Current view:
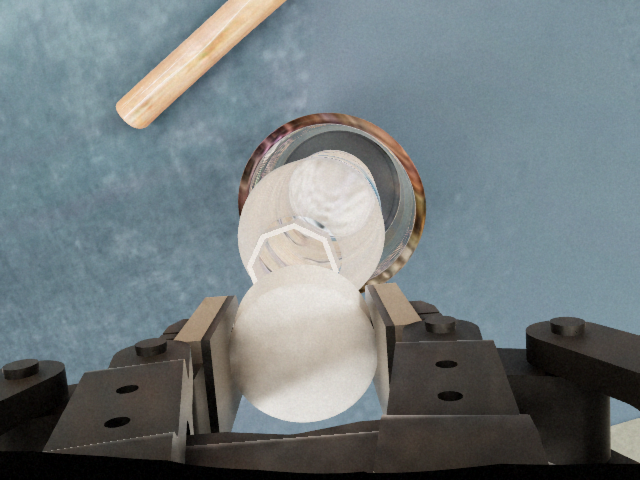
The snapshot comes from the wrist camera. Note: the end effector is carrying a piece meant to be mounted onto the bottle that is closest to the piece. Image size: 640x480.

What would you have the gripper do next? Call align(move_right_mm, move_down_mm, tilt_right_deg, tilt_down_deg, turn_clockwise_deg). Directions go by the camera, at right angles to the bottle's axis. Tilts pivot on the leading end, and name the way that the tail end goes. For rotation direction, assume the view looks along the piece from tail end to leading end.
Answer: align(-6.1, -6.9, -5, -5, 0)

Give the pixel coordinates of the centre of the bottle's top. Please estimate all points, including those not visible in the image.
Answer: (292, 269)

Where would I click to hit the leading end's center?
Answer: (303, 330)

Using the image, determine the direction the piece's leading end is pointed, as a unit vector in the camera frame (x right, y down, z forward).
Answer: [-0.02, -0.25, 0.97]

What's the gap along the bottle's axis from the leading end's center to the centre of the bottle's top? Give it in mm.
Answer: Can't tell exactly when looking along the axis: probably 17 to 35 mm. A side view would settle it.

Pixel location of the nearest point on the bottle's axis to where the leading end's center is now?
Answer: (275, 299)

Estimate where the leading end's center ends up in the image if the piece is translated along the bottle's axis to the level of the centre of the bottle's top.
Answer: (314, 294)

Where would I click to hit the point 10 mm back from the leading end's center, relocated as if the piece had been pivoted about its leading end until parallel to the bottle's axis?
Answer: (298, 344)

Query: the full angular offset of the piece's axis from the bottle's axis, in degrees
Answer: 8°
